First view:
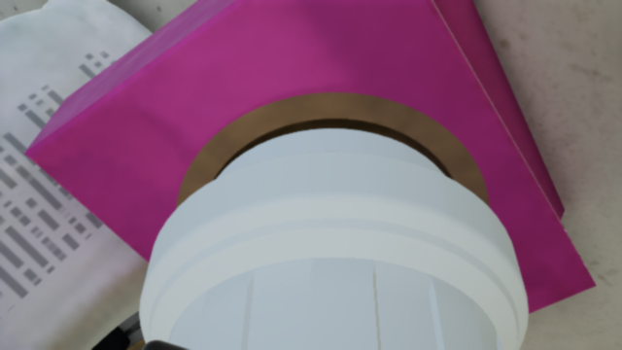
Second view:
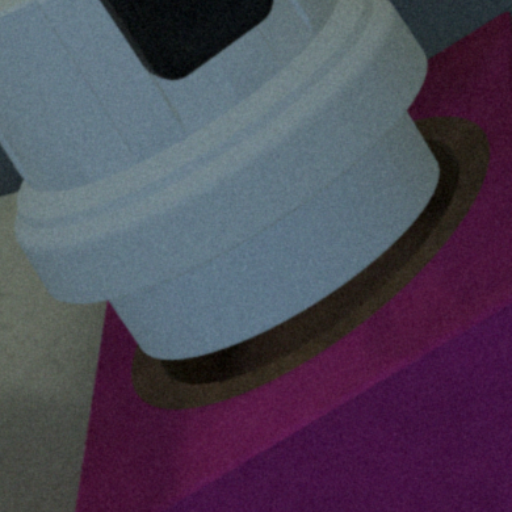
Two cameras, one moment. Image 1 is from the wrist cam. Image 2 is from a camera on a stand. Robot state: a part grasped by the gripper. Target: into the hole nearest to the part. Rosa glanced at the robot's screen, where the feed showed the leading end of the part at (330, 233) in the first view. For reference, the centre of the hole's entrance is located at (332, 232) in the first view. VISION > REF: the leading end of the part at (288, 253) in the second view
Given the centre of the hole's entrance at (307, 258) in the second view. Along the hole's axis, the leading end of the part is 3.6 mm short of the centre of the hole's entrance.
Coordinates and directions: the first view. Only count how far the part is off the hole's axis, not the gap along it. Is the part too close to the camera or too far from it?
Too close

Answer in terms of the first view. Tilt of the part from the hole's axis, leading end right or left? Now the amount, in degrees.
1 degree right
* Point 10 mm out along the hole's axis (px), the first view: (333, 262)

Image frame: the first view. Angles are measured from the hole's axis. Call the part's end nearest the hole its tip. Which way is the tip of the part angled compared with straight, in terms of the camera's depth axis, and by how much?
Toward the camera, 5°

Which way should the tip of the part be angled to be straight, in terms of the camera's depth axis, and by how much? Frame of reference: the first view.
Away from the camera, 5°
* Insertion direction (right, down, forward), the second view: [0.57, 0.75, 0.33]
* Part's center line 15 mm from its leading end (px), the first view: (331, 285)
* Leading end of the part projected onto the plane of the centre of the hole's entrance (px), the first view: (330, 222)
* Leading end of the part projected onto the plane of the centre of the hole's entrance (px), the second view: (300, 270)
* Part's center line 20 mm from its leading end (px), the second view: (225, 155)
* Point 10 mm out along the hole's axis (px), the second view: (273, 213)
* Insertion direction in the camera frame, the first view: [0.00, -0.56, 0.83]

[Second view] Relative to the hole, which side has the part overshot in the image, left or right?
Left

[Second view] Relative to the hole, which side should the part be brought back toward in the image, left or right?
Right
